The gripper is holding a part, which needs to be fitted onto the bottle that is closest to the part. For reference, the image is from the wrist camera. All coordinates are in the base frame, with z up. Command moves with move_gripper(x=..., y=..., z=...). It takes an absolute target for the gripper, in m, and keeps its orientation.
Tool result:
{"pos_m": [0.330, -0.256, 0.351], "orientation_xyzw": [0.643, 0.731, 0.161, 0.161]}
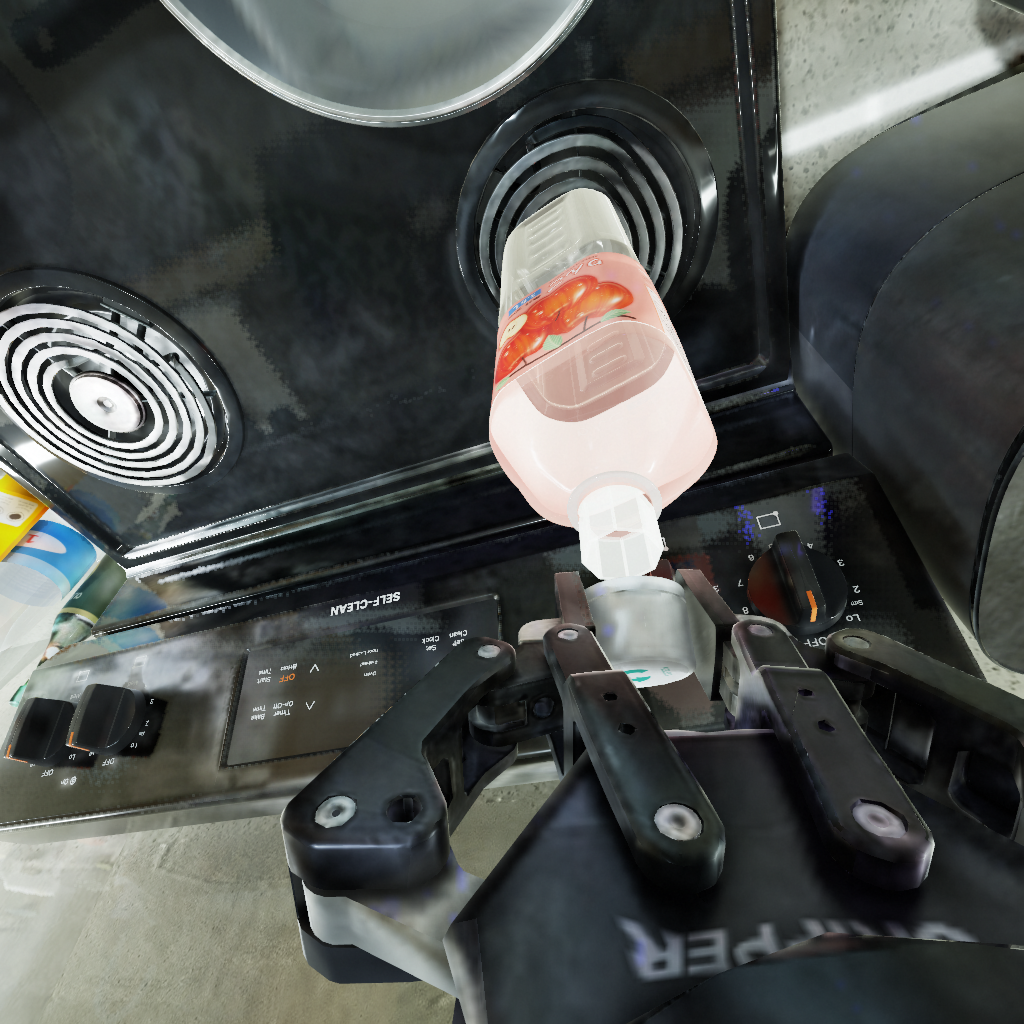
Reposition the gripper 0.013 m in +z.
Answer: move_gripper(x=0.330, y=-0.256, z=0.364)
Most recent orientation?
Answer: [0.643, 0.731, 0.161, 0.161]
